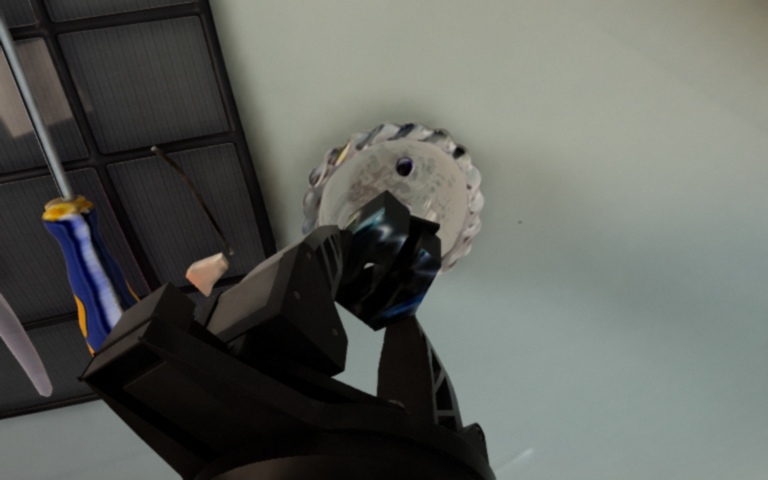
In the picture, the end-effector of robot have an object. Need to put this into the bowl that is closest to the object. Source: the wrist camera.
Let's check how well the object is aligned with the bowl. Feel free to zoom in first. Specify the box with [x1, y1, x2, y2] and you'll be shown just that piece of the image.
[140, 40, 530, 430]
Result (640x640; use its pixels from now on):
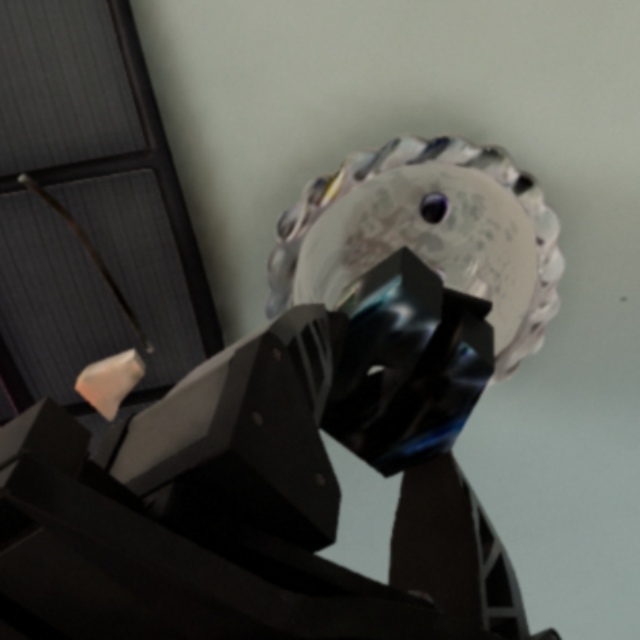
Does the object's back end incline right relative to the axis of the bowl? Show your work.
Leading end at (400, 349)
10 mm back along its center line: (397, 372)
If it were straight, that would be at (406, 367)
The difference has a component of 10.9 px left
At about 3.92 px/mm, that's 10.9 / 3.92 = 2.8 mm
Its back end leans asin(2.8 / 10) = 16° that way, so its leading end points right
Answer: no
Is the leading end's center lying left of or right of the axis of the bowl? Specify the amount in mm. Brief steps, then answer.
Leading end at (400, 349), bowl at (419, 288)
Gap along the axis ≈ 28.2 mm
Pushed straight in, it lands at (385, 305)
Its miss has a component of 37.6 px left
Scale that way ≈ 3.4 px/mm
Offset = 37.6 / 3.4 = 11.1 mm
Answer: 11.1 mm left
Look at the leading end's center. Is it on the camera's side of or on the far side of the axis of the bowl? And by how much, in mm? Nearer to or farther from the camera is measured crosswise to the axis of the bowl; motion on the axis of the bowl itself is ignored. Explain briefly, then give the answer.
Leading end at (400, 349), bowl at (419, 288)
Gap along the axis ≈ 28.2 mm
Pushed straight in, it lands at (385, 305)
Its miss has a component of 3.5 px away from the camera
Scale that way ≈ 3.06 px/mm
Offset = 3.5 / 3.06 = 1.1 mm
Answer: 1.1 mm to the far side
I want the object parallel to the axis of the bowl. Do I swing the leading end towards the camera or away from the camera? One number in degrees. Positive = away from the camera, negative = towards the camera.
4
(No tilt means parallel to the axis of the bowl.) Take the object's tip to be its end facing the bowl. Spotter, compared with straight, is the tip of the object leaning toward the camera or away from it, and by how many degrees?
Toward the camera, 4°
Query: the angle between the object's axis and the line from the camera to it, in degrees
37
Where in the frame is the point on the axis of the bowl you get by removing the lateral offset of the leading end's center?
(438, 330)
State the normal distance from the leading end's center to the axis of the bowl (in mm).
11.1
